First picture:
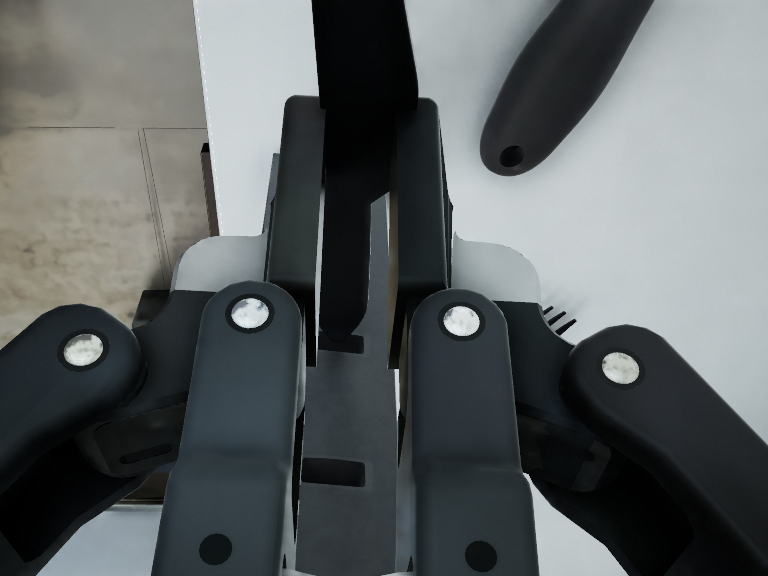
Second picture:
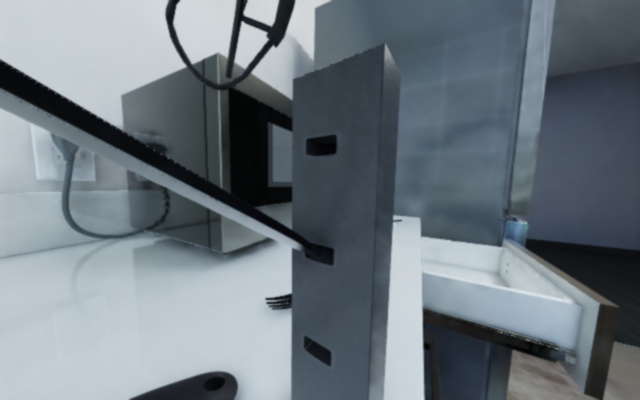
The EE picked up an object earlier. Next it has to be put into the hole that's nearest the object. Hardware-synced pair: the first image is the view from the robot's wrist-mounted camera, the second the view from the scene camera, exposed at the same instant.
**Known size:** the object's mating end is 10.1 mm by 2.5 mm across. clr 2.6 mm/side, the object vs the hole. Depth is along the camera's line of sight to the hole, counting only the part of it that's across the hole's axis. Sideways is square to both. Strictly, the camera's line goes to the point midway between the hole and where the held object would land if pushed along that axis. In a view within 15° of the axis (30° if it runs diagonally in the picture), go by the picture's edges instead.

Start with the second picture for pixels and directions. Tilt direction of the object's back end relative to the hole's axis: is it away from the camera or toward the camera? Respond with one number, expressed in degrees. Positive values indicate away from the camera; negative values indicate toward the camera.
-23
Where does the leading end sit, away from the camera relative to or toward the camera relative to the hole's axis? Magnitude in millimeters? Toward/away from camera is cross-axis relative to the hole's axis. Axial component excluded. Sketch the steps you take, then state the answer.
The second picture: leading end at (316, 254), hole at (318, 253)
The first picture: leading end at (336, 338), hole at (336, 341)
Let g be the gap along the axis, d the offset away from the second picture's camera, and s the offset downward in the second picture
s ≈ -0.2 mm
In the second picture it looks 0.9 mm out along the axis: 0.65 g + 0.76 d = 0.9
In the first picture it looks -0.1 mm across the axis (right is positive): 0.78 d - 0.63 s = -0.1
Solving: g = 1.7 mm, d = -0.3 mm
Answer: Toward, 0.3 mm
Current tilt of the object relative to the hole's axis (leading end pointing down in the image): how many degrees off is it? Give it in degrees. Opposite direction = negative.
22
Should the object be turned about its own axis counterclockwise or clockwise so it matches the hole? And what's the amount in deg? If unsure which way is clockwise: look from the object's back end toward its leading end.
Clockwise, 3°
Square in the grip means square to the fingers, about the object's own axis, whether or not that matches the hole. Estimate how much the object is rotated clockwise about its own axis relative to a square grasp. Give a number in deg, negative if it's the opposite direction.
-2
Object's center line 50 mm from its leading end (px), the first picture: (340, 273)
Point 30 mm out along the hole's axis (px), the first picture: (352, 256)
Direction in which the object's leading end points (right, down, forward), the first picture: [-0.07, 0.34, 0.94]
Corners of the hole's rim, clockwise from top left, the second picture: (305, 241), (333, 248), (333, 266), (305, 258)
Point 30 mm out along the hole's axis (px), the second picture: (261, 281)
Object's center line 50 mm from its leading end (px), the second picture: (221, 203)
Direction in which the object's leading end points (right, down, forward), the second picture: [0.41, 0.45, 0.79]
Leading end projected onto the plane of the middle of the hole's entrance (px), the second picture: (318, 253)
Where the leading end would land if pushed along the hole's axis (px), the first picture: (336, 342)
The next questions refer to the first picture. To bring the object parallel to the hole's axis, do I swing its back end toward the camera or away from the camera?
Away
